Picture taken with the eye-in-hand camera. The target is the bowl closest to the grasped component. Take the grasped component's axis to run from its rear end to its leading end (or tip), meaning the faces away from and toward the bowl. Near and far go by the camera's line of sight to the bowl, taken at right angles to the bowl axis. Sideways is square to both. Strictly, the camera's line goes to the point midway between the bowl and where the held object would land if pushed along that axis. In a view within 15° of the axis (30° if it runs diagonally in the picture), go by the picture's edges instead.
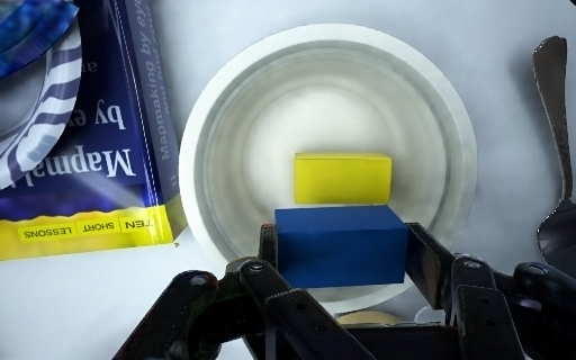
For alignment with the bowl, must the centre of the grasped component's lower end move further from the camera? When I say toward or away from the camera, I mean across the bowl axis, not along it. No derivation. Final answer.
no

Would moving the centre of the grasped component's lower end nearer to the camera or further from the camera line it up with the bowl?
nearer

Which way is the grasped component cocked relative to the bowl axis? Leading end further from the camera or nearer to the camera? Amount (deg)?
6 deg nearer

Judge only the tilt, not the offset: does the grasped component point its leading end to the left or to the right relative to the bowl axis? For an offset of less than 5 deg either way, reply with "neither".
neither

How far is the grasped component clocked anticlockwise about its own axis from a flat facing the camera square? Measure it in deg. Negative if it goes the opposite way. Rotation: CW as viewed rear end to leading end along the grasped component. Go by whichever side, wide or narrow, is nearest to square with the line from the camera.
-23
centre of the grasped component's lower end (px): [330, 231]
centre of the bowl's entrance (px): [329, 180]
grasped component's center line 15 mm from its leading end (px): [336, 245]
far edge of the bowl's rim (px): [378, 290]
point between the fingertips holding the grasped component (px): [336, 239]
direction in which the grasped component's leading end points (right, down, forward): [-0.07, -0.29, 0.95]
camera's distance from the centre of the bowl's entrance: 18.8 cm
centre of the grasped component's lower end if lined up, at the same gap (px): [330, 183]
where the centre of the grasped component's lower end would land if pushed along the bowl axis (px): [329, 227]
